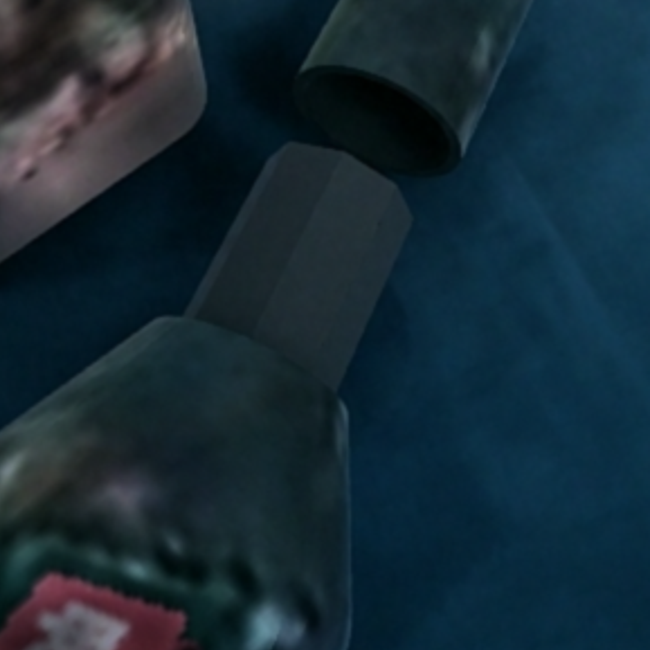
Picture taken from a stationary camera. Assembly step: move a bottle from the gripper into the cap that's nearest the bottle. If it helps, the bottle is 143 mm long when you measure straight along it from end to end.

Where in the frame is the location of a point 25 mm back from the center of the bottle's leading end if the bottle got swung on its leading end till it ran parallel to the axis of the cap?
[261, 345]
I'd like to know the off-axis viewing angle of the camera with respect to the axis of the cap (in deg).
63
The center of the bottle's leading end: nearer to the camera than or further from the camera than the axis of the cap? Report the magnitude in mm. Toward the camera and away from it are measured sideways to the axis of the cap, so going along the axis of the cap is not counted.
1.6 mm nearer
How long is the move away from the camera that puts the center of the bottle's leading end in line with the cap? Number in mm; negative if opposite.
+1.6
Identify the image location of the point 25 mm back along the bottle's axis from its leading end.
[261, 345]
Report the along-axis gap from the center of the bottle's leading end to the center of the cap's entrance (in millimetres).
12.5
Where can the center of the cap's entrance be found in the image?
[376, 123]
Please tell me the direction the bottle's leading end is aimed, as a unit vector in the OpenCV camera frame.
[0.37, -0.77, 0.52]
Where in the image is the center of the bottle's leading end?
[340, 188]
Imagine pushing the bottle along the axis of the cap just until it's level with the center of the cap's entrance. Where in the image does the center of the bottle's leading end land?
[375, 118]
